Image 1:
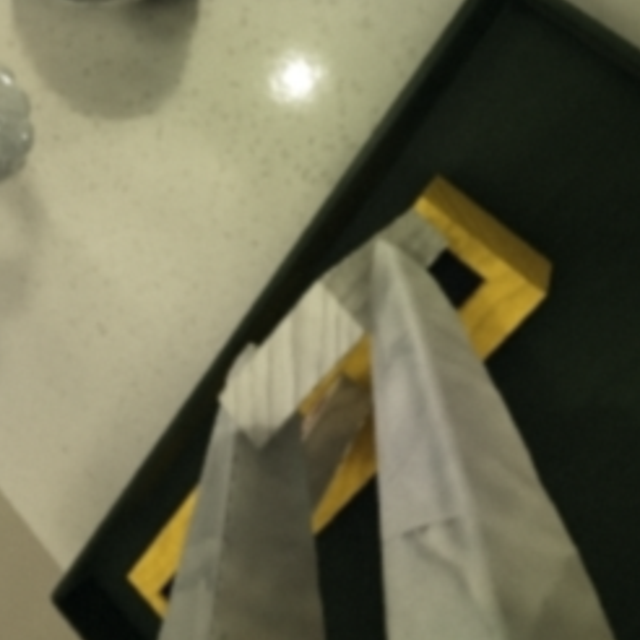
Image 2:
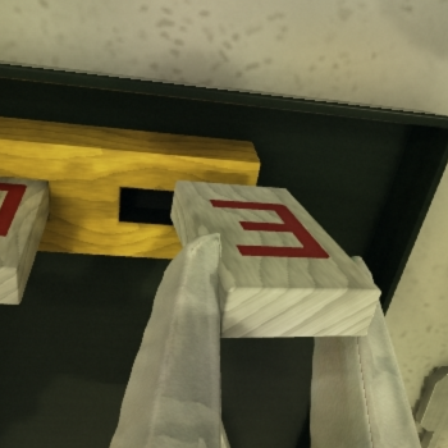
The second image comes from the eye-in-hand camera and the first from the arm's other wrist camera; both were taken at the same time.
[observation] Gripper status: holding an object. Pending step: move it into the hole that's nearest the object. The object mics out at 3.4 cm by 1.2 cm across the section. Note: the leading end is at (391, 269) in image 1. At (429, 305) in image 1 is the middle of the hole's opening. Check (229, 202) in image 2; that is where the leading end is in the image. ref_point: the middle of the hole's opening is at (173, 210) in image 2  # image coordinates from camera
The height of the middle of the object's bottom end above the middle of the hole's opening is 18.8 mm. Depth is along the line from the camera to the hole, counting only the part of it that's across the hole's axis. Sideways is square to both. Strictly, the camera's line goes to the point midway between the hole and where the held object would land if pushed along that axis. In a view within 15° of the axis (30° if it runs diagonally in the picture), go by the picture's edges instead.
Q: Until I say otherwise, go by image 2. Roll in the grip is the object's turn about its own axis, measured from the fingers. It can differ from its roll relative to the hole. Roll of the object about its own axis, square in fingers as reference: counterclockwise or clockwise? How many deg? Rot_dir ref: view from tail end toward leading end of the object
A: counterclockwise, 12°

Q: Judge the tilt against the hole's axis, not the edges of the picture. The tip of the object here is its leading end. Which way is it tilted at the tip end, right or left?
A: left

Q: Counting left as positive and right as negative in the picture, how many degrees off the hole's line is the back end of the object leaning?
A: -9°

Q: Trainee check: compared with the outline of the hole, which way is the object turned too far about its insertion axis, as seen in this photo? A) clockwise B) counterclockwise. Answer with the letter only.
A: A

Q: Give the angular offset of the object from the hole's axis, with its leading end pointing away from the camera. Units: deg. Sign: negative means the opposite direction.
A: 4

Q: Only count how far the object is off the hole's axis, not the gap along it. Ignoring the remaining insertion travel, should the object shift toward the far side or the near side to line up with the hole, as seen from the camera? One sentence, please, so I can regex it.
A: It should shift toward the far side.
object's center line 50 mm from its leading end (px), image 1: (301, 354)
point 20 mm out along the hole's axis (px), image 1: (408, 347)
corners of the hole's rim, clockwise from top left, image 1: (443, 246), (487, 281), (415, 361), (376, 327)
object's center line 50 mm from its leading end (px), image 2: (292, 298)
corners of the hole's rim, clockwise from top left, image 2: (119, 186), (230, 196), (223, 232), (117, 224)
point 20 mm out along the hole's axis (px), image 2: (175, 244)
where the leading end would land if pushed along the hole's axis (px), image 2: (222, 173)
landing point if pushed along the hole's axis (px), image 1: (412, 236)

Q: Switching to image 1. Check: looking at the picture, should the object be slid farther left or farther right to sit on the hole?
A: Farther right

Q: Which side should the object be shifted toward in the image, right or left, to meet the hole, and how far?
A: Right, 13.1 mm
